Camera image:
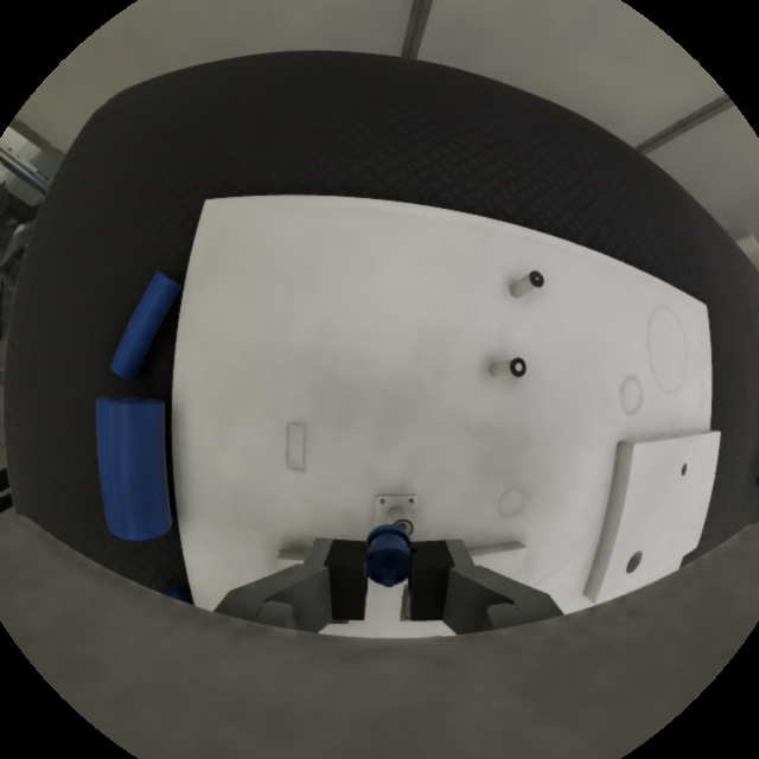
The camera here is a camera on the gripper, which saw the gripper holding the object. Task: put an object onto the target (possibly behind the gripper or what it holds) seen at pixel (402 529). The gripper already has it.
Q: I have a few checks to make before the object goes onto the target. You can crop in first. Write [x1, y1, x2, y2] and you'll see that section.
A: [340, 490, 460, 610]
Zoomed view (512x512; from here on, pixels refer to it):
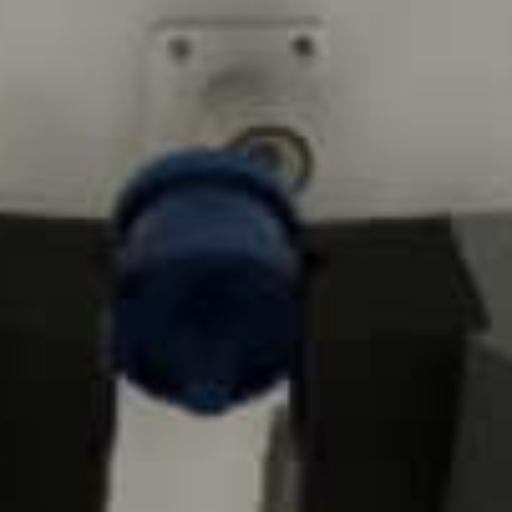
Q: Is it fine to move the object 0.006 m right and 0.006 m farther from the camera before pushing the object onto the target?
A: No. Swing the object's rear end 7.8° right, pivoting on its leading end. Then make that move, and slide it straight on.
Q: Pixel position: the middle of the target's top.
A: (266, 170)
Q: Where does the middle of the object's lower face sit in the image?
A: (206, 228)
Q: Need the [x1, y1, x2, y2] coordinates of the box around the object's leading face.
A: [110, 145, 303, 305]
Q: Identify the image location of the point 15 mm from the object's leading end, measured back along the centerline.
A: (206, 335)
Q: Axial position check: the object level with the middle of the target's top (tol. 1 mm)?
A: no
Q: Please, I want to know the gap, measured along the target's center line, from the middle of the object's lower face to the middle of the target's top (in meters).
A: 0.017
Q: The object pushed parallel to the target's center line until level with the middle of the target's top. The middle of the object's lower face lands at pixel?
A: (178, 137)
